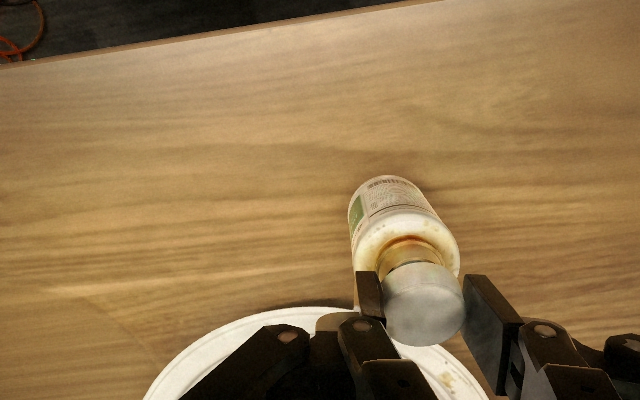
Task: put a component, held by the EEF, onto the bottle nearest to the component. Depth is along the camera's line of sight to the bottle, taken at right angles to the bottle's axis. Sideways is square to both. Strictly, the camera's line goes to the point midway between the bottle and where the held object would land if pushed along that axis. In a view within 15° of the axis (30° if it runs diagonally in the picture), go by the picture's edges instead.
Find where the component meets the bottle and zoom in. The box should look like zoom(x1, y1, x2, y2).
zoom(350, 210, 510, 370)
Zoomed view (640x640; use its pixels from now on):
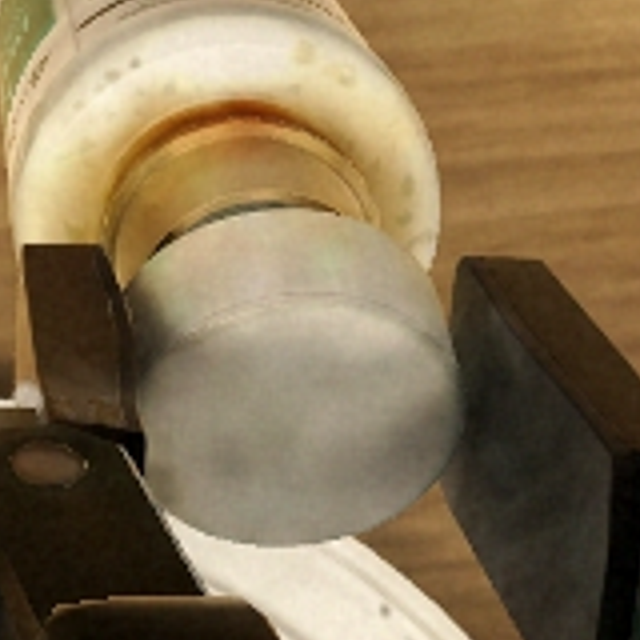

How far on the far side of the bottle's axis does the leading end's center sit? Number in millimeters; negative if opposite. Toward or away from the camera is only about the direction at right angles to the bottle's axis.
-2

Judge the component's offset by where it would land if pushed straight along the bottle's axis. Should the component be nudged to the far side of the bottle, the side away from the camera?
Yes

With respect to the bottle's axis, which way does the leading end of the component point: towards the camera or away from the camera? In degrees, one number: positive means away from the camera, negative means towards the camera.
-15

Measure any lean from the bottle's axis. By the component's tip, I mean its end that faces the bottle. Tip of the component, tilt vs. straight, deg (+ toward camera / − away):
15°
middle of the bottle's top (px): [261, 308]
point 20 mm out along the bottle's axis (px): [302, 416]
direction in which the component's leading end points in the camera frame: [0.00, -0.50, 0.87]
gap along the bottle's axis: 9 mm
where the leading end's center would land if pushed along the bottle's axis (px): [254, 290]
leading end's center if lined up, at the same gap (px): [279, 355]
